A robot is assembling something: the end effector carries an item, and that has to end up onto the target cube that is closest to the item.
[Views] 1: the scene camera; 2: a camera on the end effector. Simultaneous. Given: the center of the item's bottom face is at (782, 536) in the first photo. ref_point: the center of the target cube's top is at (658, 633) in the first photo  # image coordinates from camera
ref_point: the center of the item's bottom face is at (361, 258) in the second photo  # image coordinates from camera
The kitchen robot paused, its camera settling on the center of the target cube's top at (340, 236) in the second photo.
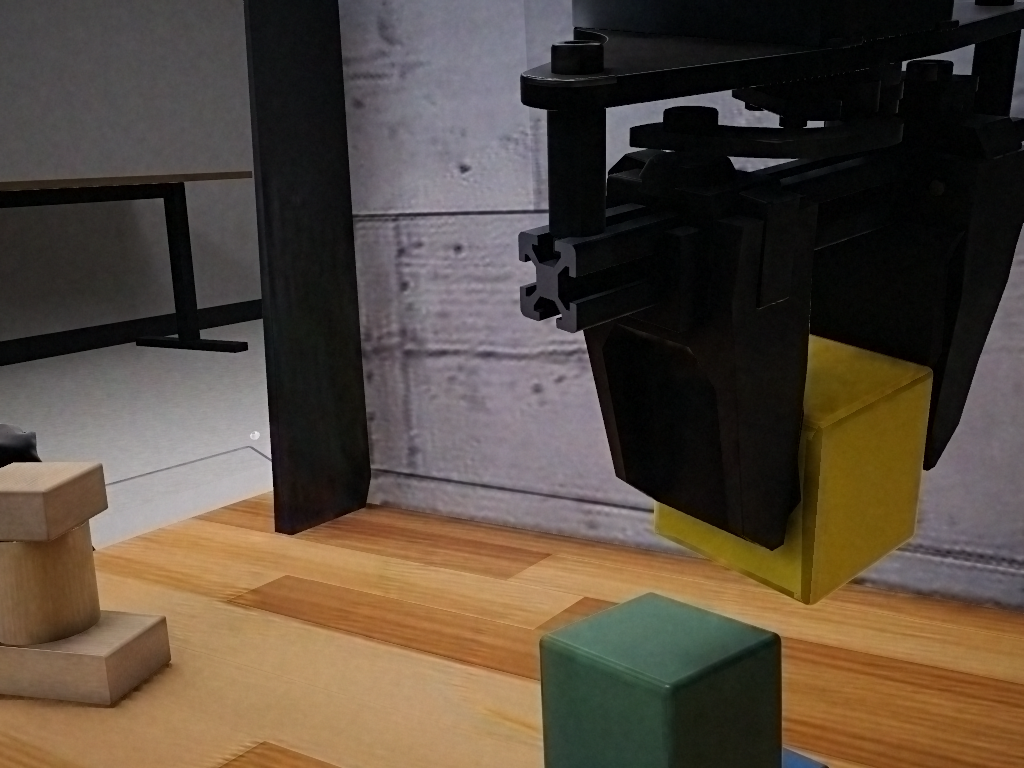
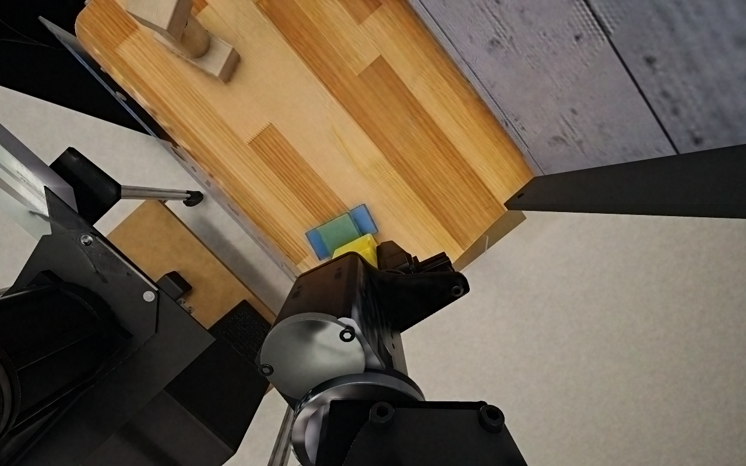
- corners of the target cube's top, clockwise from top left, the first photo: (534, 634), (650, 587), (785, 631), (668, 688)
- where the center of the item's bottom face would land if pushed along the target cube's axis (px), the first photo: (783, 650)
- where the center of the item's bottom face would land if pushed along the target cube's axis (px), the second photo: (361, 253)
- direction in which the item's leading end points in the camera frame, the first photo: [0.04, 0.92, 0.39]

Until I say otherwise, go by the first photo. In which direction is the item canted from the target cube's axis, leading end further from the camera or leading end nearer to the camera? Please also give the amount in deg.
11.7° further

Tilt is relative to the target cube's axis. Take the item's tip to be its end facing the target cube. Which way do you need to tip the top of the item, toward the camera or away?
away

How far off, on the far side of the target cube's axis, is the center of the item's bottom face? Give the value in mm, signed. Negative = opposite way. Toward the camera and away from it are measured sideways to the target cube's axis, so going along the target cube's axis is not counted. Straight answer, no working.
-6.1
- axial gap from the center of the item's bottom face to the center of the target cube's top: 19.2 mm
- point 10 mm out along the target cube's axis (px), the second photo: (339, 238)
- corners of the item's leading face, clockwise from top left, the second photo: (333, 250), (370, 231), (389, 266), (353, 283)
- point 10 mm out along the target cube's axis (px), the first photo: (657, 577)

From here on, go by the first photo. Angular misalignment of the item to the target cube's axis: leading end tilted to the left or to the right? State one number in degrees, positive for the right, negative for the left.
-2.8

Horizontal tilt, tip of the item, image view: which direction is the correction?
Right

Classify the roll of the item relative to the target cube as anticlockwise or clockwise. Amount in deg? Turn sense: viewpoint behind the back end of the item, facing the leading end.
0.7° anticlockwise

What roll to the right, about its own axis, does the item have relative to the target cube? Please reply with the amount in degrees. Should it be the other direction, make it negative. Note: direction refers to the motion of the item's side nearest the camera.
+0.7

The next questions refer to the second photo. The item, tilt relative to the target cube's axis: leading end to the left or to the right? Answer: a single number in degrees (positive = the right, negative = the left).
+2.0

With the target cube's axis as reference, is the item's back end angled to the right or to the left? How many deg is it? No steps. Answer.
2.0° left
